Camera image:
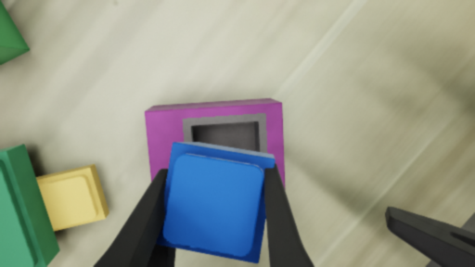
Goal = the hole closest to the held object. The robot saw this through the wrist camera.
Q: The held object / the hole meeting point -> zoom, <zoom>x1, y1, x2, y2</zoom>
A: <zoom>150, 47, 370, 267</zoom>
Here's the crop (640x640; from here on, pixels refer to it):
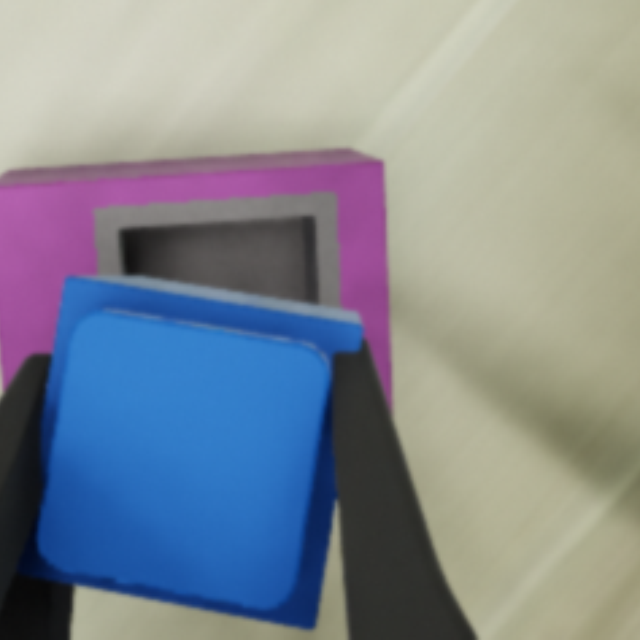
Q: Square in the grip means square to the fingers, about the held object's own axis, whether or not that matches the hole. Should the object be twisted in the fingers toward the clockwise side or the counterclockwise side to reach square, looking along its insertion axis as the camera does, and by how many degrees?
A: the counterclockwise side, 11 degrees
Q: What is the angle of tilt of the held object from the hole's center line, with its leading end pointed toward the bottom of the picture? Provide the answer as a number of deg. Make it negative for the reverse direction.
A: 11
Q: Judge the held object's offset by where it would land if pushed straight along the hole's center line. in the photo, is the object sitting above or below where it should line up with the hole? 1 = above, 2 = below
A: 2
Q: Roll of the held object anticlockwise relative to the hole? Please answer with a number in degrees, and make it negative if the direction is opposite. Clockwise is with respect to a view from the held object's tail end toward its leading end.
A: -12
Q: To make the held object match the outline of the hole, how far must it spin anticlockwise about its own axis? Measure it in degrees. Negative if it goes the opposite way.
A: 12
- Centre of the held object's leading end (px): [228, 406]
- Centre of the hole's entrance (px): [223, 318]
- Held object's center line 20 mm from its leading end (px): [210, 426]
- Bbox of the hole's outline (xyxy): [117, 215, 324, 420]
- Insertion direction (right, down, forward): [-0.09, -0.16, 0.98]
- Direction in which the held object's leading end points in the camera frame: [0.09, 0.02, 1.00]
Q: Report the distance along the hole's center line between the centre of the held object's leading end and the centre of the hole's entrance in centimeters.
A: Hard to tell when looking along the axis: roughly 2.40 to 4.40 cm. A look from the side would settle it.
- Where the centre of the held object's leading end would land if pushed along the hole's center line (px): [213, 336]
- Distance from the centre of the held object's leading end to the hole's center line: 0.36 cm
